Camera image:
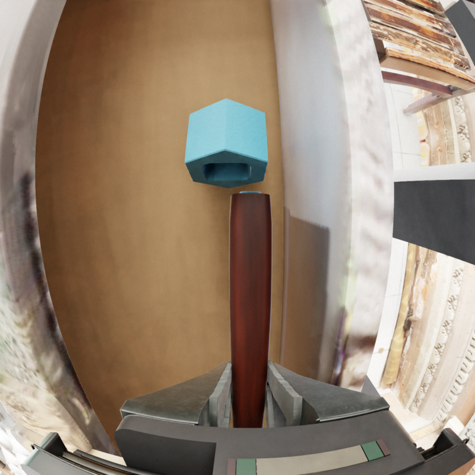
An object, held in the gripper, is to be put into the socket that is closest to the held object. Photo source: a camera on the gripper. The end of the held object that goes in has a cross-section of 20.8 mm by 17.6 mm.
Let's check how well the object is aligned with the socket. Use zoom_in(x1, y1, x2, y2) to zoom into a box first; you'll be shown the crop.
zoom_in(140, 110, 360, 330)
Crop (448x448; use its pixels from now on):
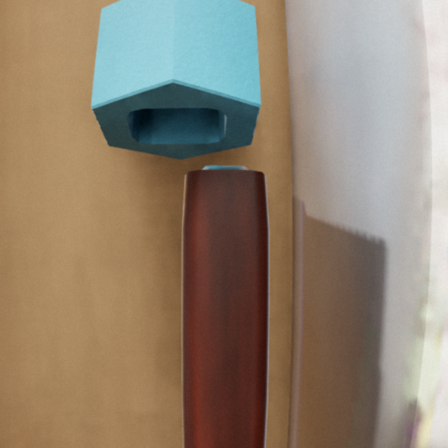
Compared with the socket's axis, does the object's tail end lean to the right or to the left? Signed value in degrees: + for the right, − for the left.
-0.6
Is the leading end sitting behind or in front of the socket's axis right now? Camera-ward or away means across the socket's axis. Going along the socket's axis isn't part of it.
behind
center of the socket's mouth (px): (177, 127)
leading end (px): (224, 170)
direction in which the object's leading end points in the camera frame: [0.01, -0.98, 0.18]
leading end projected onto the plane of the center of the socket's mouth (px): (224, 140)
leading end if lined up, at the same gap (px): (176, 158)
